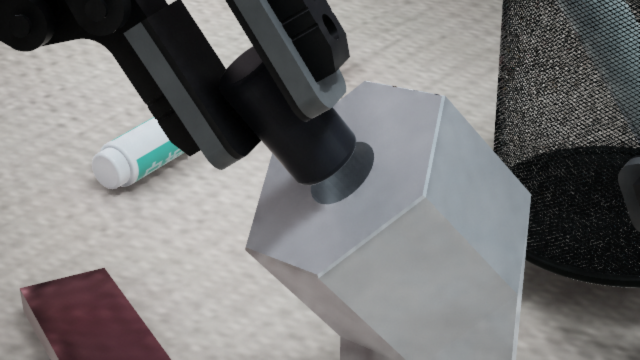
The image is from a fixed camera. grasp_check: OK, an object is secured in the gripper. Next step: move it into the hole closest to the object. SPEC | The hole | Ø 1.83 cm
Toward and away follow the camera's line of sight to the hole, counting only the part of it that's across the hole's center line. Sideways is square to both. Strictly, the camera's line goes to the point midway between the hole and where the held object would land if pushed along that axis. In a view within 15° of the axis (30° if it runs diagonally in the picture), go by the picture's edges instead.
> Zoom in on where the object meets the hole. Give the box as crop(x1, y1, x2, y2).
crop(210, 30, 450, 270)
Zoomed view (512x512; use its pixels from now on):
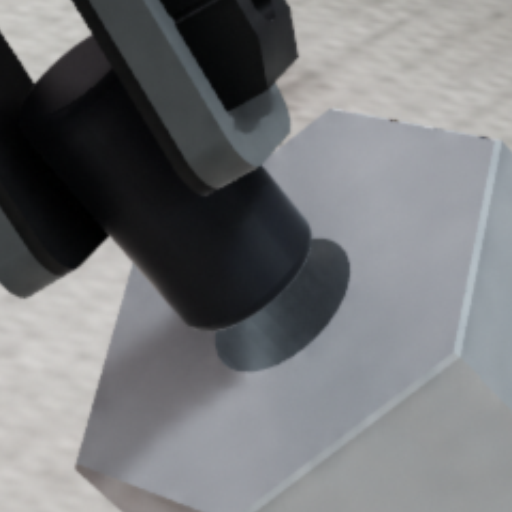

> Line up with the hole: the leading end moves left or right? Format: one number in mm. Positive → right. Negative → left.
0.4

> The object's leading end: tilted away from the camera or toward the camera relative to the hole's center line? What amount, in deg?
9.4° toward
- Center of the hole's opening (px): (281, 304)
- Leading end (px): (253, 280)
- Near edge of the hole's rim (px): (315, 338)
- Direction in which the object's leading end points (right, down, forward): [0.59, 0.69, 0.41]
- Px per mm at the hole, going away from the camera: 5.1
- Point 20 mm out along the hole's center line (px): (173, 194)
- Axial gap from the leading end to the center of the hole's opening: 4.9 mm
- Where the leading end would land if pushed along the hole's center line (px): (279, 306)
